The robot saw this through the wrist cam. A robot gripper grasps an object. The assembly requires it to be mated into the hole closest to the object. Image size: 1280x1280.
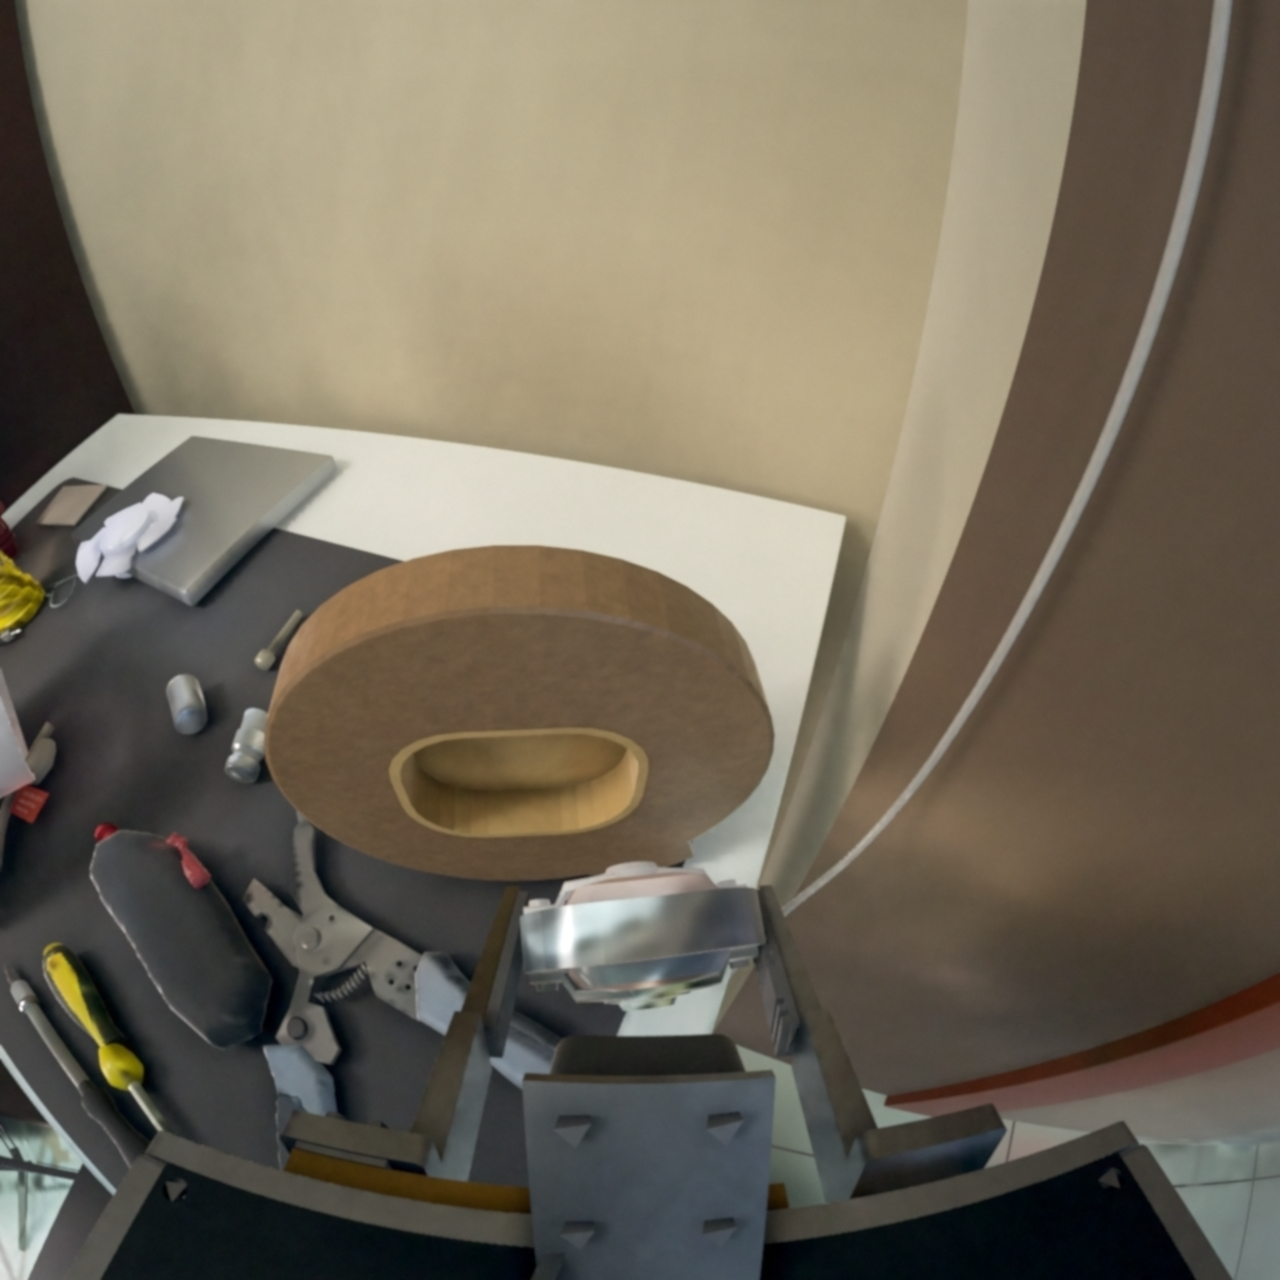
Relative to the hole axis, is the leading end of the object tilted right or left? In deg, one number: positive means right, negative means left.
-0.5

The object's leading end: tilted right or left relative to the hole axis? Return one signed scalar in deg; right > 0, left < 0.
-0.5

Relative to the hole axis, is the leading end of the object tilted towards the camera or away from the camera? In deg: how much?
Towards, 11.5°

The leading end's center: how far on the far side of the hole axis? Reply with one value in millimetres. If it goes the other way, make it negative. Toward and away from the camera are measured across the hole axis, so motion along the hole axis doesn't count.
4.6

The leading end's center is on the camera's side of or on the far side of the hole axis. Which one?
Far side
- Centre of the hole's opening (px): (520, 790)
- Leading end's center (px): (631, 866)
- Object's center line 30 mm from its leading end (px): (645, 977)
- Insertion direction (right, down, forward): [-0.13, -0.74, 0.66]
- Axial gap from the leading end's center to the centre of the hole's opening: 23.5 mm
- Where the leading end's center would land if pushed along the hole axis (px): (621, 791)
